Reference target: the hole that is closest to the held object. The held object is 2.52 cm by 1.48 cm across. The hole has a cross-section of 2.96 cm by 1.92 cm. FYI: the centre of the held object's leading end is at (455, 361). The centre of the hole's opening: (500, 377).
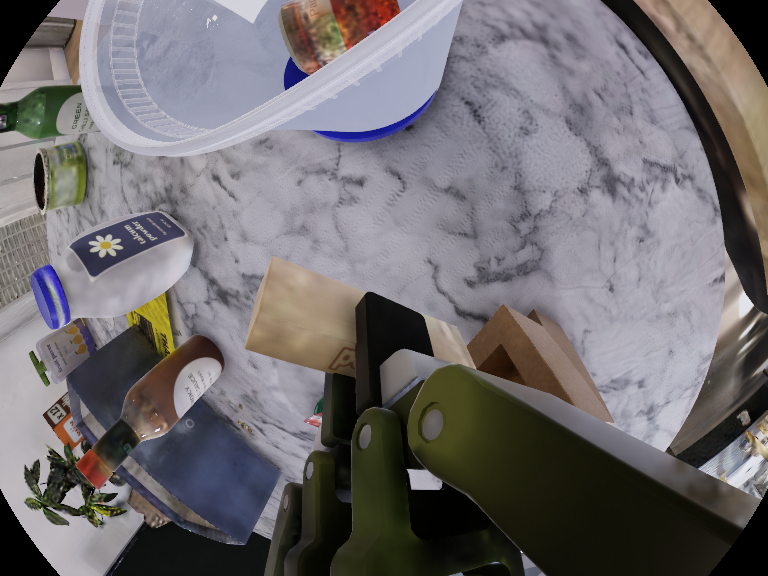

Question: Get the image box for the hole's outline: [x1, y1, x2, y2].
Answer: [476, 343, 528, 414]
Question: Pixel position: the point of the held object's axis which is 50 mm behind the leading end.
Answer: (336, 326)
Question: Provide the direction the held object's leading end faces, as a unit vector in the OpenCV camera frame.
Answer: [0.83, 0.34, 0.44]
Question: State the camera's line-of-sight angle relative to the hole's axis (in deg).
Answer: 41°
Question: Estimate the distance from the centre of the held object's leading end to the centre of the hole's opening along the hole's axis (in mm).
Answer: 34.7 mm
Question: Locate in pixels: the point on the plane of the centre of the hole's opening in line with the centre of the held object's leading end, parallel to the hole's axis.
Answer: (509, 379)
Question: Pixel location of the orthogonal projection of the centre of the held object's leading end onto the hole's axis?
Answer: (446, 360)
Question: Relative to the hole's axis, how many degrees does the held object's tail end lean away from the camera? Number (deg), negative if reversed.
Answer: -4
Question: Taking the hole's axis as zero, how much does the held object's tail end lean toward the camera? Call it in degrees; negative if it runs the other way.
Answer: 4
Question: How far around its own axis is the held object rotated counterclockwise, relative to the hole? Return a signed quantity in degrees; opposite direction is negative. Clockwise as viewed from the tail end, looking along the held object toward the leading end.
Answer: -5
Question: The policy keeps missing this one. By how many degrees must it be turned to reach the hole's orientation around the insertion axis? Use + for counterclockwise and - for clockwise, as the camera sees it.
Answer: 5°
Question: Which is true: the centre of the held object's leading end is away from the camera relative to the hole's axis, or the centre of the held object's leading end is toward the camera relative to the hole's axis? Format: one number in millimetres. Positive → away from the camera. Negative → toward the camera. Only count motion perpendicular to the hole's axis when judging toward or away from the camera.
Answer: -6.1
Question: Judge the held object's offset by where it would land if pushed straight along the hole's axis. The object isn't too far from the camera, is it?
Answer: No, it isn't.
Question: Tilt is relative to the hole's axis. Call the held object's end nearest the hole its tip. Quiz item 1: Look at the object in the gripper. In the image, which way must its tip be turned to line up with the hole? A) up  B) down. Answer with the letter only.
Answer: B
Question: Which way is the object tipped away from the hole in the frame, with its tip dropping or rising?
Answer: rising
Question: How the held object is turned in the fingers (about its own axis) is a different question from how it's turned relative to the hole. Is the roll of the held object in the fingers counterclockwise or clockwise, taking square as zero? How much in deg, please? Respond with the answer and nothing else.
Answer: Counterclockwise, 3°
